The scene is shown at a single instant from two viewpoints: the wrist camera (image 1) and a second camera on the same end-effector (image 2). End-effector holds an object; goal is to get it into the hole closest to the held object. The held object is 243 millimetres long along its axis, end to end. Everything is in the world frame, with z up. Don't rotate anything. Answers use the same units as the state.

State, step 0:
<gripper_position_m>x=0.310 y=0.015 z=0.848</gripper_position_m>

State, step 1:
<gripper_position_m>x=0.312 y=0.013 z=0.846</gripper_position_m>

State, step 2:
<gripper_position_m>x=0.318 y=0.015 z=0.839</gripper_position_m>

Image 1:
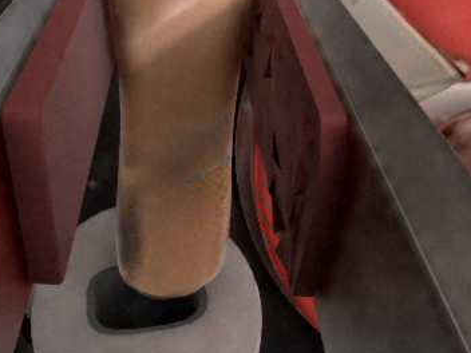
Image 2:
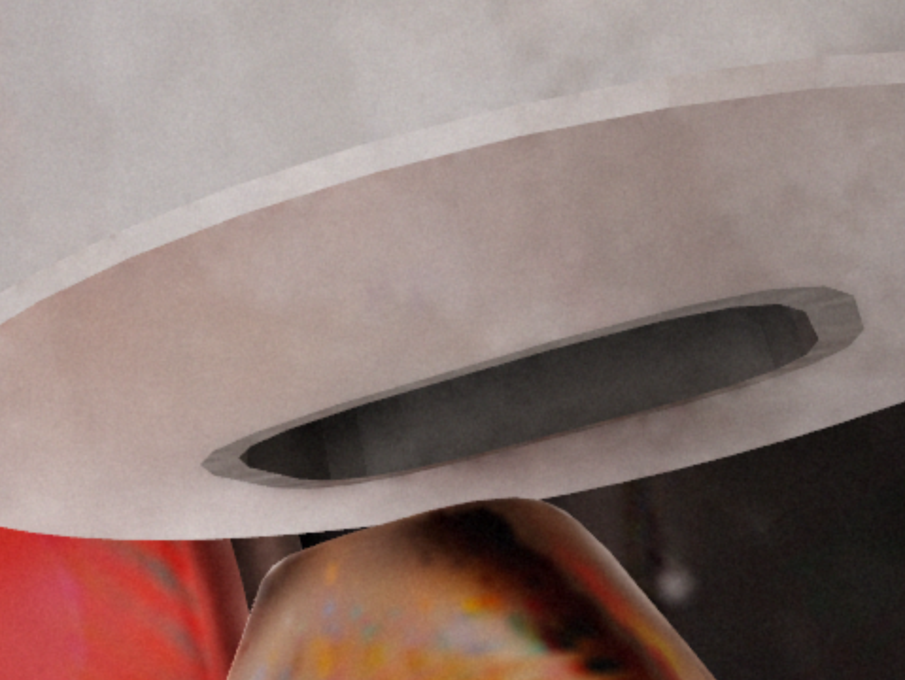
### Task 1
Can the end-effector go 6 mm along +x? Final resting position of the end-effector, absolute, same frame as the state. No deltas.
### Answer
x=0.324 y=0.015 z=0.839
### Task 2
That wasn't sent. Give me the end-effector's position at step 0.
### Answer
x=0.310 y=0.015 z=0.848
